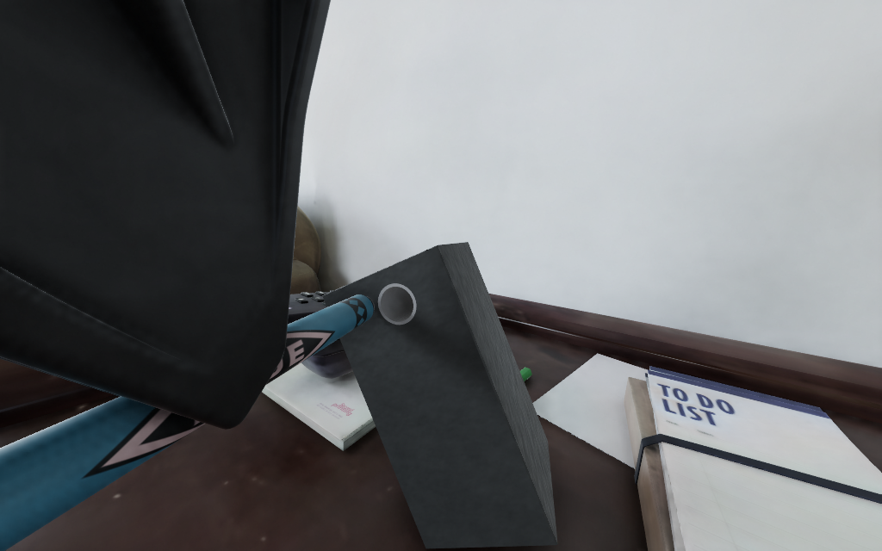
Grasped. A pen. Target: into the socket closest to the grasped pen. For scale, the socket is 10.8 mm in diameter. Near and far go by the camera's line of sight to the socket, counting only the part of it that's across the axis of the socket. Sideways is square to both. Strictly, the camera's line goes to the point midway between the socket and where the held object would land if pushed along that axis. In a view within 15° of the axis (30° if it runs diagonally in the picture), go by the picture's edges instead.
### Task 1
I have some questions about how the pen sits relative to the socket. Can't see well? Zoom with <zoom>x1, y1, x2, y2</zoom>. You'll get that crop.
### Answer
<zoom>270, 230, 470, 430</zoom>
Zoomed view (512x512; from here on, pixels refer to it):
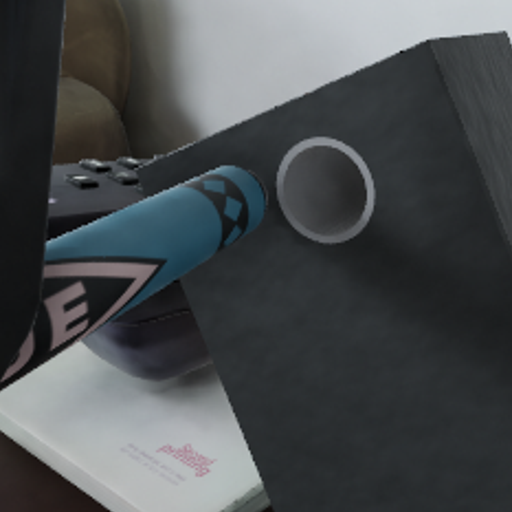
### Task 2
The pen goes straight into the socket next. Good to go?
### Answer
Not yet. Tilt the pen's back end 2.8° toward the top of the picture, pivoting on its leading end. Move the pen 4 mm toward the bottom of the picture and 7 mm toward the viewer. Then push it straight in.
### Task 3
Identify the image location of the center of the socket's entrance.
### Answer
(324, 190)
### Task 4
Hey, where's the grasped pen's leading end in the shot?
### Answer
(246, 193)
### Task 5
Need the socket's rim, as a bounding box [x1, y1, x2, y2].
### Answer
[283, 145, 366, 235]
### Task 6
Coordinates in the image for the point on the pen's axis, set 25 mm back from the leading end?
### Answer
(89, 277)
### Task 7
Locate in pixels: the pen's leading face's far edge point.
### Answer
(224, 204)
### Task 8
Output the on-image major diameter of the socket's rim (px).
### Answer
93 px
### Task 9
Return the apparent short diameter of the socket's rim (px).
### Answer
81 px
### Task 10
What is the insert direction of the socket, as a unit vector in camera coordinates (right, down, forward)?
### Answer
[0.30, -0.14, 0.94]
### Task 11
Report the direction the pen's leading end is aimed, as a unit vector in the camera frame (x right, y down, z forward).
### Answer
[0.26, -0.17, 0.95]
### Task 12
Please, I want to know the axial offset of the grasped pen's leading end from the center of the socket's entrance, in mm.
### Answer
4 mm
